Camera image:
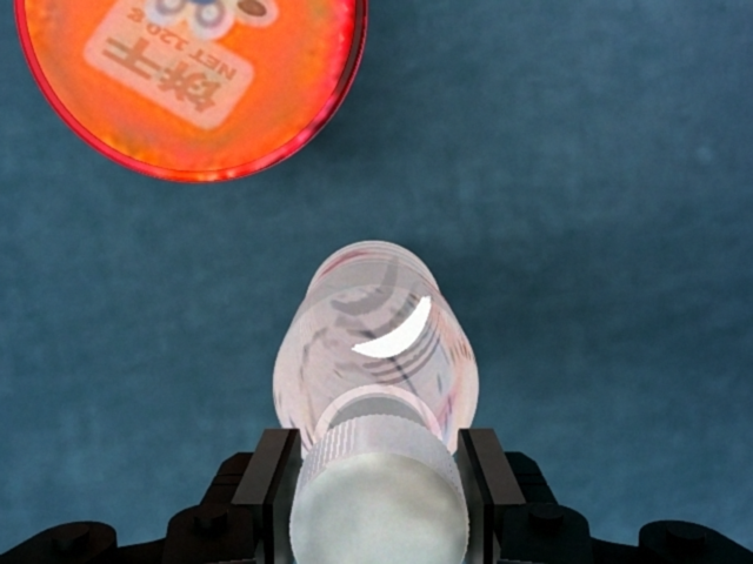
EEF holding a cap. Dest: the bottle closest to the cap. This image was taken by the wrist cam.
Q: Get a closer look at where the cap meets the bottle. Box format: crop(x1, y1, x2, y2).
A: crop(190, 214, 540, 564)
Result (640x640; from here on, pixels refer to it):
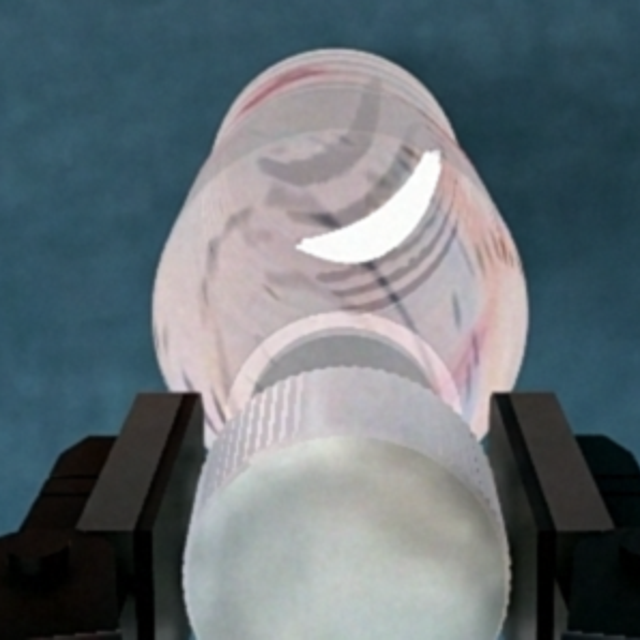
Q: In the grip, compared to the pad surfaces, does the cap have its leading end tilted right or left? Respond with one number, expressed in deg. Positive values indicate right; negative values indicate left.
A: 0
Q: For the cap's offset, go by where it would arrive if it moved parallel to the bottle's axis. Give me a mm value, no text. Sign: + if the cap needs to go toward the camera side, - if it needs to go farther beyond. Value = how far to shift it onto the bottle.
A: -4.2
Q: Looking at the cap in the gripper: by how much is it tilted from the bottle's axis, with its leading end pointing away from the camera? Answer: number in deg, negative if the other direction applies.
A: -1
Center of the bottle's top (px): (343, 428)
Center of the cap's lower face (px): (346, 507)
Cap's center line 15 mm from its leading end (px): (346, 574)
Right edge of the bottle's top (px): (464, 424)
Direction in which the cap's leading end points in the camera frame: [0.00, -0.17, 0.99]
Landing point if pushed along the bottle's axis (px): (343, 398)
